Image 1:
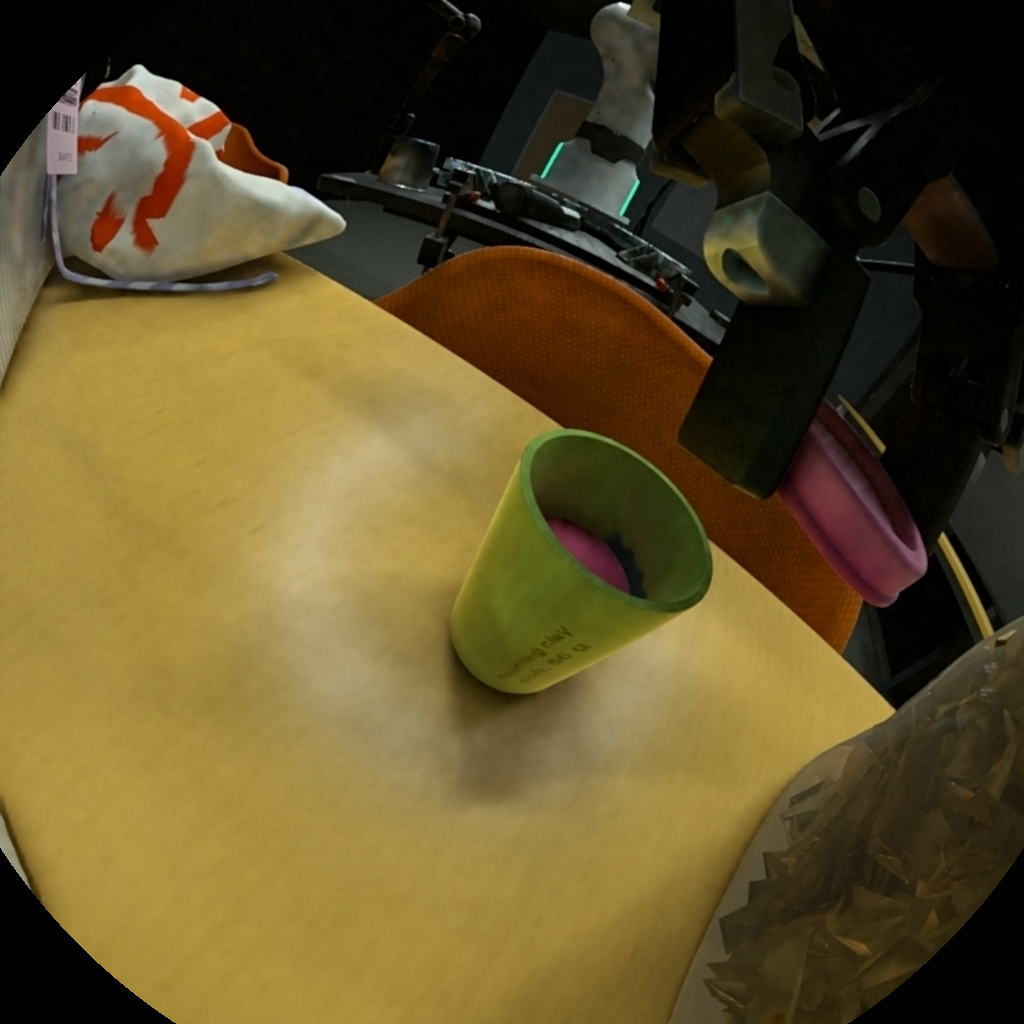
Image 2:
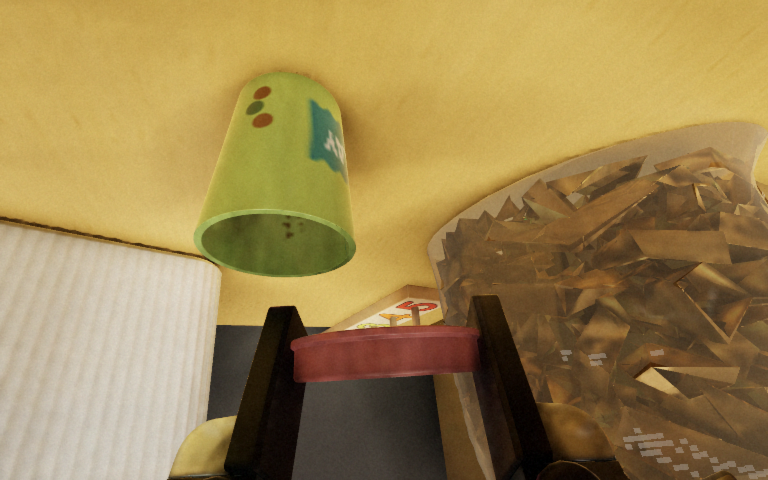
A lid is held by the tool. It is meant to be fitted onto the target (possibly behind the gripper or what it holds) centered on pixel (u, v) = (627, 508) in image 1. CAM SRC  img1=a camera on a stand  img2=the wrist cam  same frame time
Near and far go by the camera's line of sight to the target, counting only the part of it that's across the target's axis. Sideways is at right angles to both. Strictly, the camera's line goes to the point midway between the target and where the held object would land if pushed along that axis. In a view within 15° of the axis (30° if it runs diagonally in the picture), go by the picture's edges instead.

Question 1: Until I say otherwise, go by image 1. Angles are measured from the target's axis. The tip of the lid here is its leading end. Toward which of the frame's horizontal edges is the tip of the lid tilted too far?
Toward the top edge

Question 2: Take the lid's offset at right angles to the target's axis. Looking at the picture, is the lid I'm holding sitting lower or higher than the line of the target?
lower

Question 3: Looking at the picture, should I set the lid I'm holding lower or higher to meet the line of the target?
higher

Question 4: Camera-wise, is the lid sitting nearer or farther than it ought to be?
farther

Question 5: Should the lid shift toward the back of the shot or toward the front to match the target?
Toward the front

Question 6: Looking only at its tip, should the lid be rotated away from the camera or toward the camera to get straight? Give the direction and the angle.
Toward the camera, 4.0°
